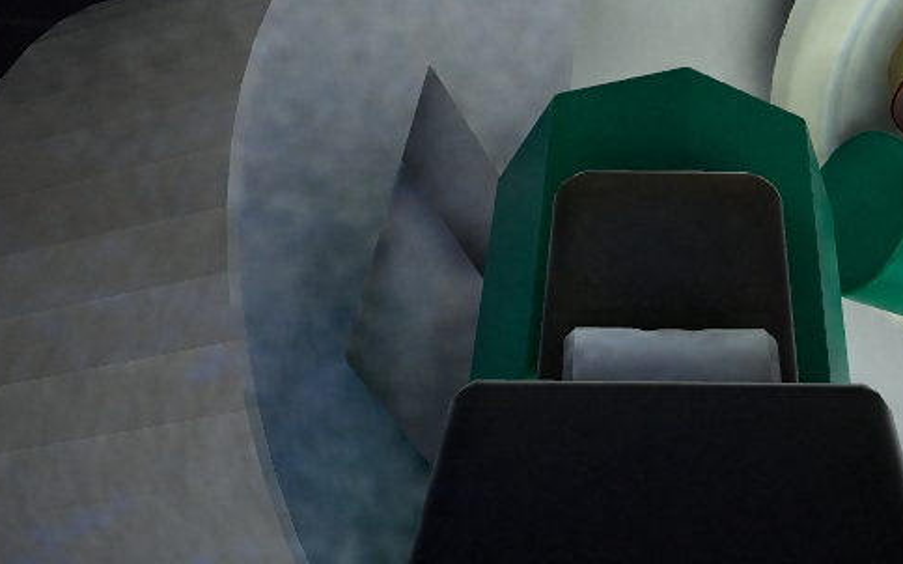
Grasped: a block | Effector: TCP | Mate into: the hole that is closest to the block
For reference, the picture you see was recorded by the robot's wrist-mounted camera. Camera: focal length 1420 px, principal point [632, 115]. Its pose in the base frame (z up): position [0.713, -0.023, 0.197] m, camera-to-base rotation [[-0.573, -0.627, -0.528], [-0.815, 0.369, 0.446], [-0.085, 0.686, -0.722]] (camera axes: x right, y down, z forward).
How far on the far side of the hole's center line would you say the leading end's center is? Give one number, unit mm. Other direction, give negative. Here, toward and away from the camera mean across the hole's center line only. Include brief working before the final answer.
Leading end at [503, 348], hole at [472, 311]
Gap along the axis ≈ 3.1 mm
Pushed straight in, it lands at [479, 352]
Its miss has a component of 0.4 px closer to the camera
Scale that way ≈ 3.84 px/mm
Offset = 0.4 / 3.84 = 0.1 mm
Answer: -0.1
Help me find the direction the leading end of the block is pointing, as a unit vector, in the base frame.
[0.32, 0.95, 0.06]
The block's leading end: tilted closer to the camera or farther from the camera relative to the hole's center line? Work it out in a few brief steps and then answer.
If it were straight, the block would be seen about 65° from end-on
It's seen about 71° from end-on
Its tail end leans 71 - 65 = 6° farther from the camera, so its leading end points closer to the camera
Answer: Closer
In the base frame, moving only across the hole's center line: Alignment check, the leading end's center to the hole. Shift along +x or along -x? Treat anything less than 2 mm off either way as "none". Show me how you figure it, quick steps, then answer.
Move down in the image ≈ -4.7 mm, along [-0.65, 0.16, 0.75]
Move farther from the camera ≈ 0.1 mm, along [-0.73, 0.18, -0.66]
x: -4.7 × -0.65 + 0.1 × -0.73 = 3.0 mm
Answer: +x
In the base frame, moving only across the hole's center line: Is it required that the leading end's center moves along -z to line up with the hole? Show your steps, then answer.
Move down in the image ≈ -4.7 mm, along [-0.65, 0.16, 0.75]
Move farther from the camera ≈ 0.1 mm, along [-0.73, 0.18, -0.66]
z: -4.7 × 0.75 + 0.1 × -0.66 = -3.6 mm
Answer: Yes
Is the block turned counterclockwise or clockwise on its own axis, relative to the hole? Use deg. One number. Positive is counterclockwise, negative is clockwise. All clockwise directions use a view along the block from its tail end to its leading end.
-1
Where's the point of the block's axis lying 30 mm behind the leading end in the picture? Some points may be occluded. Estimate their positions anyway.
[762, 303]
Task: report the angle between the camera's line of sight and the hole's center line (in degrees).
64°
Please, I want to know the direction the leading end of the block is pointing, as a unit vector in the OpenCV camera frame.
[-0.96, 0.20, 0.21]
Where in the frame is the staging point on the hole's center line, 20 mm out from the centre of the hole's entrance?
[634, 281]
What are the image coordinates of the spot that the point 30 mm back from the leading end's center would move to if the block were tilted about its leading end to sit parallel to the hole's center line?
[756, 303]
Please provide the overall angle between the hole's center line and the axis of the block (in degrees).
6°
